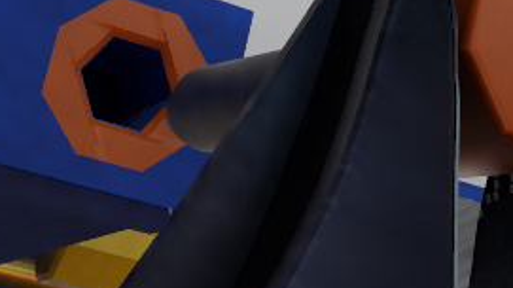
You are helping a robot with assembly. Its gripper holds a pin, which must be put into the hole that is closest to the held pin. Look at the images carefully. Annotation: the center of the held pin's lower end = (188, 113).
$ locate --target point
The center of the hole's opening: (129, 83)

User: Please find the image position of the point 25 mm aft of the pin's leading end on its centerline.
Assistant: (297, 92)
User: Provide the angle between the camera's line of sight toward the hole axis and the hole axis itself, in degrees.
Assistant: 21 deg
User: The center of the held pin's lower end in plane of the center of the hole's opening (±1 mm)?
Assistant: no
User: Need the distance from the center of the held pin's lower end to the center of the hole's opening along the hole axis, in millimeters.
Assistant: 26.1 mm
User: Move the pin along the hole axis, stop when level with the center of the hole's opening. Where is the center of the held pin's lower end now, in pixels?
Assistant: (118, 142)
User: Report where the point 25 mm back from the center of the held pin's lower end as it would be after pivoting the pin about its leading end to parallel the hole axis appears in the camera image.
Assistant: (271, 78)
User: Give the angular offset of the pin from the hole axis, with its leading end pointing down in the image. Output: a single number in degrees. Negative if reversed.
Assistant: -6
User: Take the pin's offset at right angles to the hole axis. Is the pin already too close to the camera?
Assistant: Yes
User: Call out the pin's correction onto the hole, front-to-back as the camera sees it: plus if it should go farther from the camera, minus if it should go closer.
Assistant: +4.7 mm
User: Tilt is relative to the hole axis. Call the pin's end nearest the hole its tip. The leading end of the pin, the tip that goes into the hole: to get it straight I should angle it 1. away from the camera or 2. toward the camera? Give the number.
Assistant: 1
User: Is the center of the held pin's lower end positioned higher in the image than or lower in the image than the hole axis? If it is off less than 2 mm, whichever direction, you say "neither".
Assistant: lower
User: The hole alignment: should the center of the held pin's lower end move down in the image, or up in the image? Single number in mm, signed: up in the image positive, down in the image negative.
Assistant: 6.6
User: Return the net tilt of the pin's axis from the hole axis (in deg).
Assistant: 8 deg
